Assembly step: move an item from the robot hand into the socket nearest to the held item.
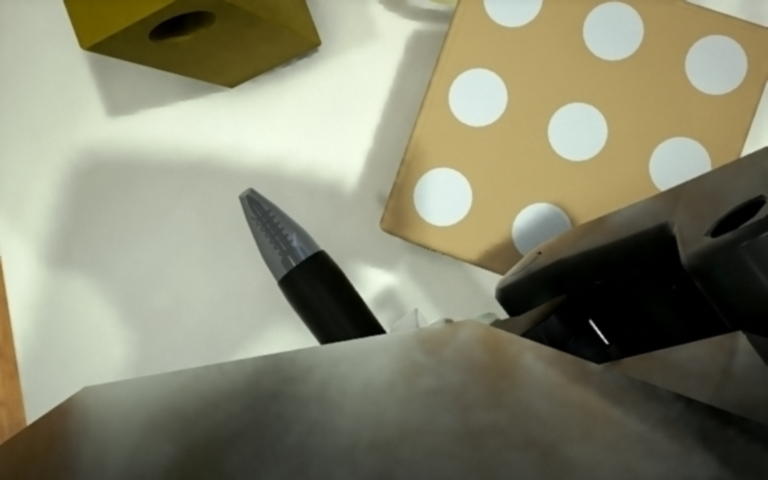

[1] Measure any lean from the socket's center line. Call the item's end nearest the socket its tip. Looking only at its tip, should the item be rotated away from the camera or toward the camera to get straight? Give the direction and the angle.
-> Toward the camera, 5.4°
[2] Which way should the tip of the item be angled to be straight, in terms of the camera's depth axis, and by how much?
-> Toward the camera, 5.4°
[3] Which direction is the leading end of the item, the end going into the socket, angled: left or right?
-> left
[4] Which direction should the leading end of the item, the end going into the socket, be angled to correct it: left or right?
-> right
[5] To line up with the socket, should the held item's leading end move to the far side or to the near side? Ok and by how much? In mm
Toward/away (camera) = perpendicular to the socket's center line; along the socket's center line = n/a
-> Near side, 0.4 mm
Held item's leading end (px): (245, 192)
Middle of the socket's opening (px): (182, 27)
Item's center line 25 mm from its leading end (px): (323, 297)
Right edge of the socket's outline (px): (216, 16)
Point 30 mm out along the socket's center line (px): (237, 172)
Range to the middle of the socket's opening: 17.9 cm
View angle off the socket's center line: 69.6 degrees
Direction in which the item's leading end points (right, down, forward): [-0.60, -0.79, 0.12]
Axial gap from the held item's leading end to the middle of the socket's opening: 34.1 mm
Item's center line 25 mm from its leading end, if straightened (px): (291, 316)
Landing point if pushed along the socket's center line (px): (183, 28)
